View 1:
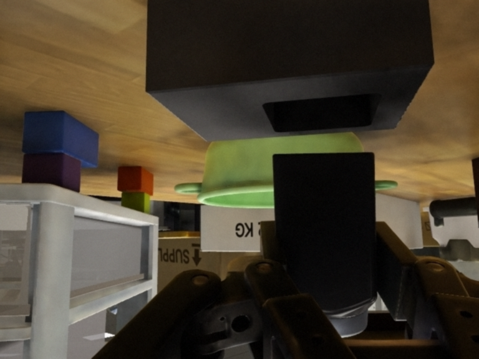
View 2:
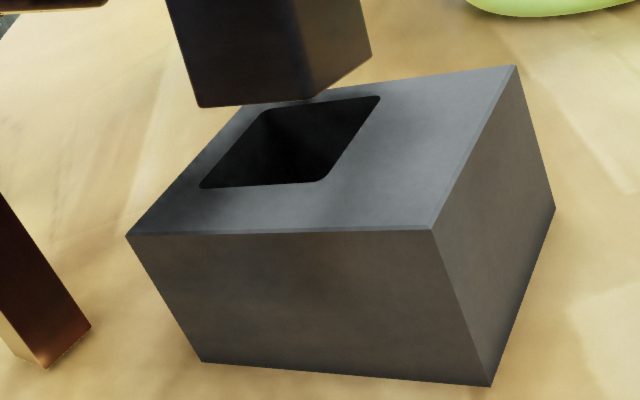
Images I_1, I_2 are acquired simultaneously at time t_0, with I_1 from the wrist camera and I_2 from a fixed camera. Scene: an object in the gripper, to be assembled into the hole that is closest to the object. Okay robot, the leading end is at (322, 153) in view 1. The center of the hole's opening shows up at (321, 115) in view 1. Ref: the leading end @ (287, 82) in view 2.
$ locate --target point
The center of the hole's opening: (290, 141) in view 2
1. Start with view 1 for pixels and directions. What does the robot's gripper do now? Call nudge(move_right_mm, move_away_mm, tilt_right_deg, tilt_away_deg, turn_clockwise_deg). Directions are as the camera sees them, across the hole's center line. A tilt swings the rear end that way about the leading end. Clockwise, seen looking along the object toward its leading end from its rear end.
nudge(0.1, -8.8, 2, -12, 0)
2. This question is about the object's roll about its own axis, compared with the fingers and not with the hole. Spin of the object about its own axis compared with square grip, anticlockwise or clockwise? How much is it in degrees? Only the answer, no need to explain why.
Anticlockwise, 11 deg
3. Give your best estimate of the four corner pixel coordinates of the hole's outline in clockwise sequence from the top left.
(260, 103), (383, 92), (370, 126), (275, 132)
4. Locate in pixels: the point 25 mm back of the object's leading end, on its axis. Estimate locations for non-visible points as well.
(322, 216)
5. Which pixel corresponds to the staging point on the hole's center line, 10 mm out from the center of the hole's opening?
(322, 141)
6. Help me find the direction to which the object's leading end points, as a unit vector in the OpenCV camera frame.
[-0.02, -1.00, -0.06]
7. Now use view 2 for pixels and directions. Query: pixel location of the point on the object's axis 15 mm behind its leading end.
(273, 25)
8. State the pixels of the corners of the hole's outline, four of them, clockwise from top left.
(264, 109), (384, 94), (322, 181), (194, 189)
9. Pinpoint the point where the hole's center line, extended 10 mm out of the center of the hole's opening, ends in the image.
(275, 108)
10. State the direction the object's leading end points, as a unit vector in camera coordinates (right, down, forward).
[0.23, 0.91, 0.36]
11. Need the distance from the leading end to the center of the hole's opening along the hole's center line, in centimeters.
1.24 cm
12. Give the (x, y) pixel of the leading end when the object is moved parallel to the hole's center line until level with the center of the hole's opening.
(305, 123)
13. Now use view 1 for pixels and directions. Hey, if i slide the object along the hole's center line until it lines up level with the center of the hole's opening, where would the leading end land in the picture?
(321, 122)
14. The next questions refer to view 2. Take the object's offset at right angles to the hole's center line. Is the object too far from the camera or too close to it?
Too far from the camera, by 6.8 mm.
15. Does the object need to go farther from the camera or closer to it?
Closer to the camera, by 6.8 mm.
